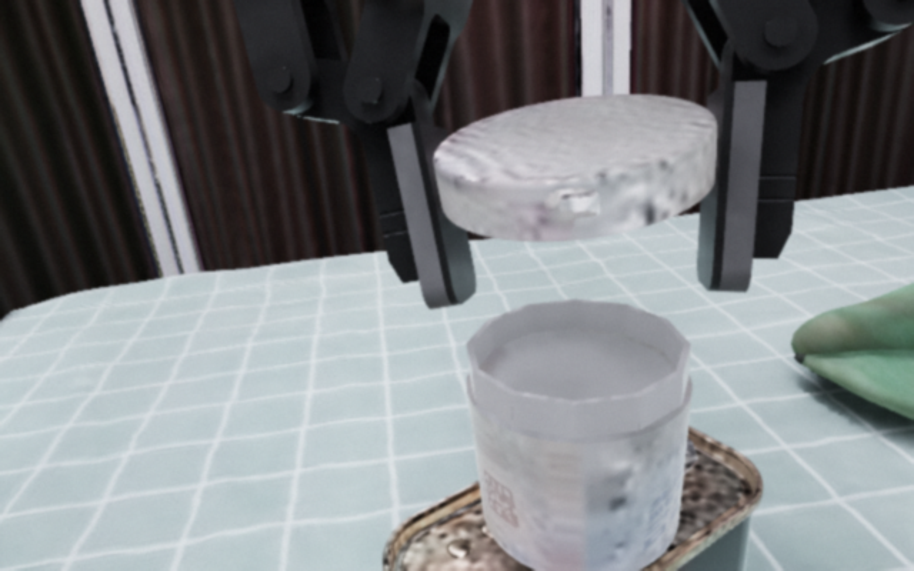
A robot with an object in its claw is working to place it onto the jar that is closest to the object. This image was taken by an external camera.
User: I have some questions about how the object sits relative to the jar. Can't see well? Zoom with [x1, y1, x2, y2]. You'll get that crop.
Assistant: [340, 20, 750, 430]
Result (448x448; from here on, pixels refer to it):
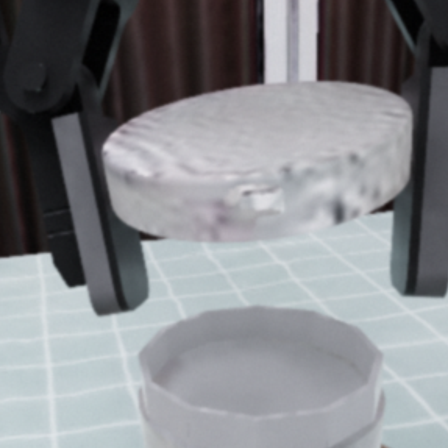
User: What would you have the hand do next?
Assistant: Swing the object's tail end 4° right and 7° away from the camera, pivoting on its bottom. Move the object 2 mm towards the camera. Then slide it straight on.
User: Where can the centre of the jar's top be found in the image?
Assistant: [256, 353]
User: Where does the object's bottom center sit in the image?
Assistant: [254, 178]
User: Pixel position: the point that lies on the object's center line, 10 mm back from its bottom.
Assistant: [250, 126]
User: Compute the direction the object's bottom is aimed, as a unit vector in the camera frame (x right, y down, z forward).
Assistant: [0.17, 0.87, 0.47]
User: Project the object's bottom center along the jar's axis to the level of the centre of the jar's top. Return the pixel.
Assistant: [258, 348]
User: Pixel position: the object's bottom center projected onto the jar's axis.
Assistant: [253, 182]
